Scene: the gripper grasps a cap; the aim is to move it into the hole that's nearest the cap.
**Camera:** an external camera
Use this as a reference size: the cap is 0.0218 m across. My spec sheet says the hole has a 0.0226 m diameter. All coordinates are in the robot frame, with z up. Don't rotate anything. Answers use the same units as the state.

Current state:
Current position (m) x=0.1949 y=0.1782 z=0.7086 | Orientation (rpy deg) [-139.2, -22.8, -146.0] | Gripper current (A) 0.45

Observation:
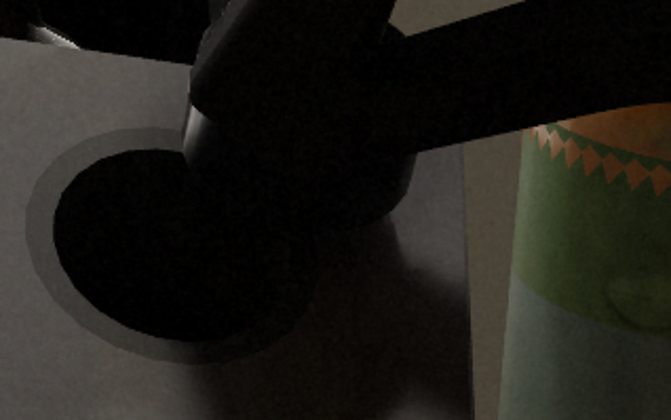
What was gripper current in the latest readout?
0.45 A

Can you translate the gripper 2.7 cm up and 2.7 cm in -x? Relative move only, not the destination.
x=-0.0270 y=0.0000 z=0.0270
